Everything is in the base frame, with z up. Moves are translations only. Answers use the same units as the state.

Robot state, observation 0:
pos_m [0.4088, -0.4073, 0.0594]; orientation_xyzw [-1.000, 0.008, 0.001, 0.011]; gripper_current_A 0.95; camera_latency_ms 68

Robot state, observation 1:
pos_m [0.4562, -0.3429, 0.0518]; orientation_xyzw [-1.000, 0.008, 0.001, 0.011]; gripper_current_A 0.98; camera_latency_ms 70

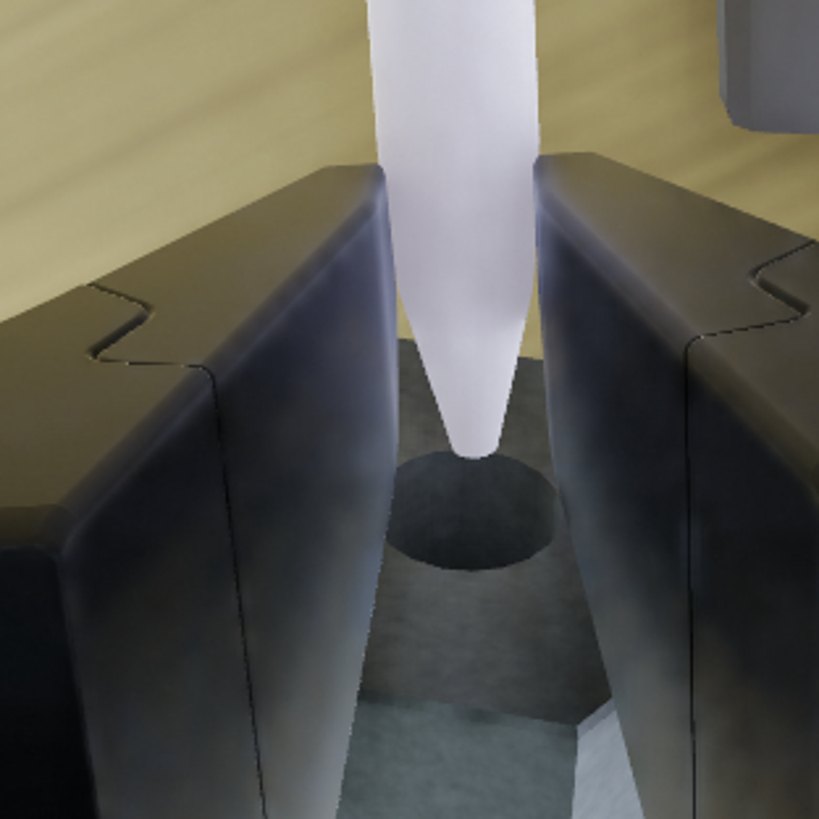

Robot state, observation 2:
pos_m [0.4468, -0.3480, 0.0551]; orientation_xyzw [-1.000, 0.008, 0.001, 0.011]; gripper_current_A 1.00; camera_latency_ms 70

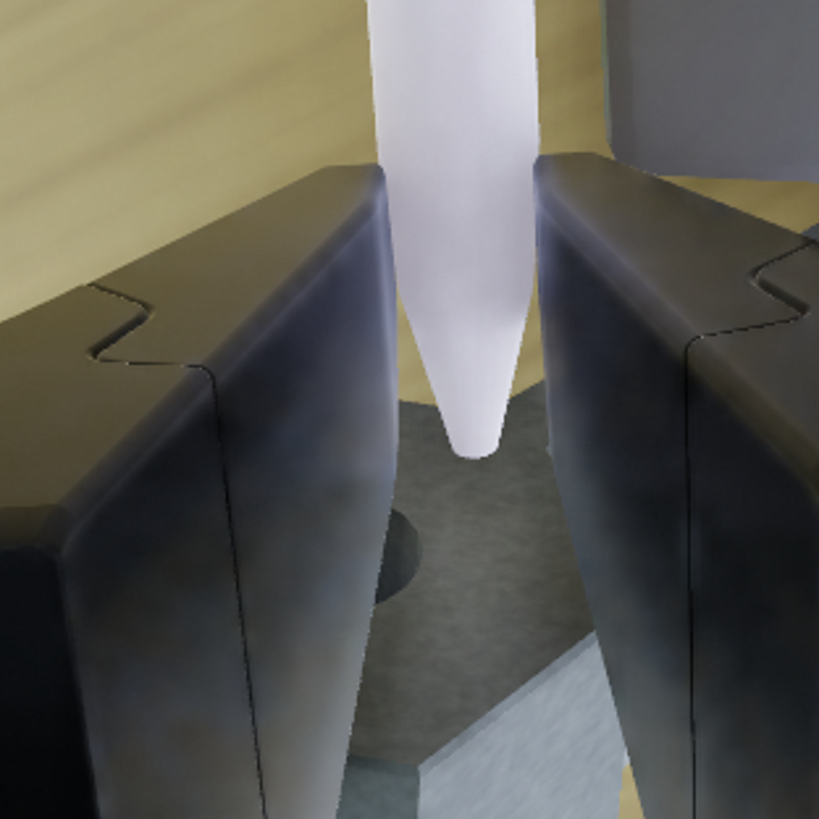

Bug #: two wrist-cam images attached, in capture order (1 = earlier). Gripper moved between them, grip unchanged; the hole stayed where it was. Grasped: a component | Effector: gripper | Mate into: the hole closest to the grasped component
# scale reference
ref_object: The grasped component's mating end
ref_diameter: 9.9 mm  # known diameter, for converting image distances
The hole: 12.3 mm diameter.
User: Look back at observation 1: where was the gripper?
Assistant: [0.4562, -0.3429, 0.0518]
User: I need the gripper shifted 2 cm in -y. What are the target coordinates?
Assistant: [0.4468, -0.3680, 0.0551]
